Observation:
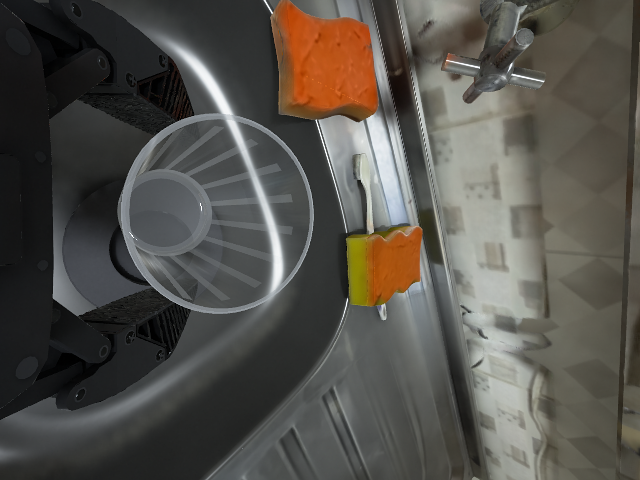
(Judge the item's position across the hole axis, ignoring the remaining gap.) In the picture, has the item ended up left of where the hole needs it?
No
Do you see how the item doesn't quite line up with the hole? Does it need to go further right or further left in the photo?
It needs to go further left.
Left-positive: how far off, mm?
-1.5 mm
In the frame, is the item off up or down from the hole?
up
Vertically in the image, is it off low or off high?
High
